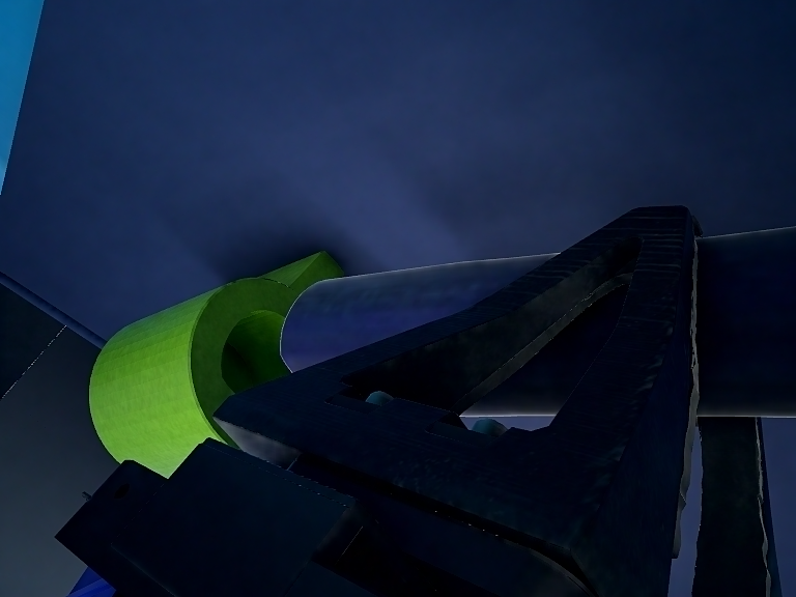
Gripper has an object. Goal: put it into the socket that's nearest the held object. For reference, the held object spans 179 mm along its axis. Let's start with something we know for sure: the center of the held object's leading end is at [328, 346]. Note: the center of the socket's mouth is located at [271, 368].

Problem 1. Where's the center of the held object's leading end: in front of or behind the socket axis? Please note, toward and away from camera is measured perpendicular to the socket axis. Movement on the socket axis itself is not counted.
In front

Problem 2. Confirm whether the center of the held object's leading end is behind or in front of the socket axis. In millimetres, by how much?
In front, 8.3 mm
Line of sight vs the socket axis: 39 degrees
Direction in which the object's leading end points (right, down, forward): [-0.75, 0.07, 0.65]
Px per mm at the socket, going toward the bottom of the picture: 3.4
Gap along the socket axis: 34.6 mm
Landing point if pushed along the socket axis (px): [247, 369]
